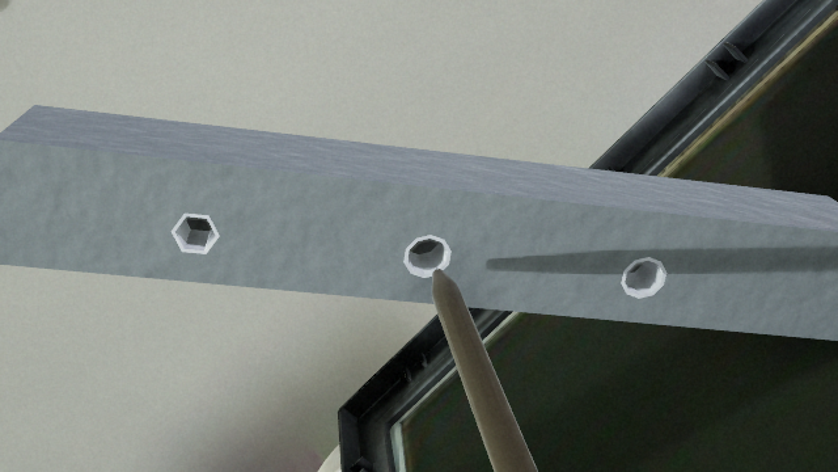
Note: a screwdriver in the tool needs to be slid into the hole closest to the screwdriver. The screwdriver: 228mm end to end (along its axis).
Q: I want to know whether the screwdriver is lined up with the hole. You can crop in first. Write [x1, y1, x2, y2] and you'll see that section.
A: [360, 190, 500, 330]
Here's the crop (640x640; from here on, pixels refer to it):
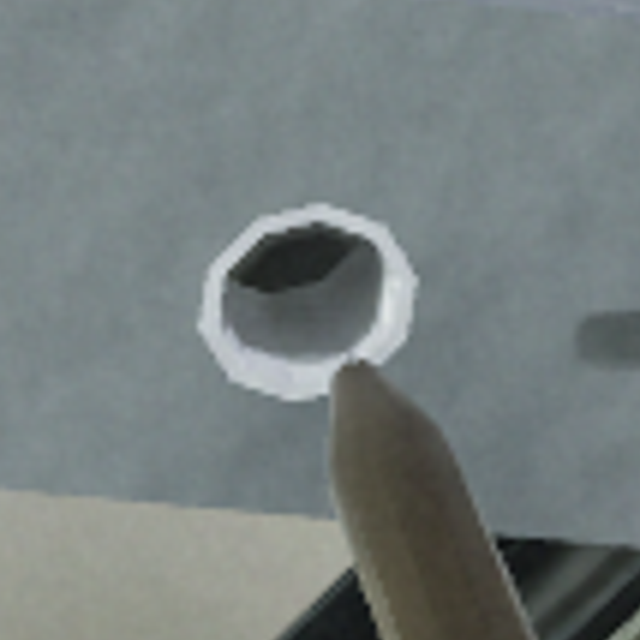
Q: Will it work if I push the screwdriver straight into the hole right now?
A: No. Swing the screwdriver's rear end 2° toward the camera, pivoting on its leading end. Shift the screwdriver 0.9 mm left and 2.3 mm toward the camera. Then guide it straight in.
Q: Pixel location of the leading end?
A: (356, 384)
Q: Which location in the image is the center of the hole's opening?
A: (308, 303)
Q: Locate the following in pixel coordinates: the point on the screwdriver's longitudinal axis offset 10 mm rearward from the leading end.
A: (397, 485)
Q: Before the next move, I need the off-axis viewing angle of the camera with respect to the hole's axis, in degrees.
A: 22
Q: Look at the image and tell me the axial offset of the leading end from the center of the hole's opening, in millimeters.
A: 4.8
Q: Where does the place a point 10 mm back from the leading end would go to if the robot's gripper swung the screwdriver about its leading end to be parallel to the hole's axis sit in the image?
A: (387, 478)
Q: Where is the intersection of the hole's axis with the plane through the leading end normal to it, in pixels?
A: (320, 344)
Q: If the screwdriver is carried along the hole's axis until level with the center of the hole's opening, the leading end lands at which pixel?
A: (343, 342)
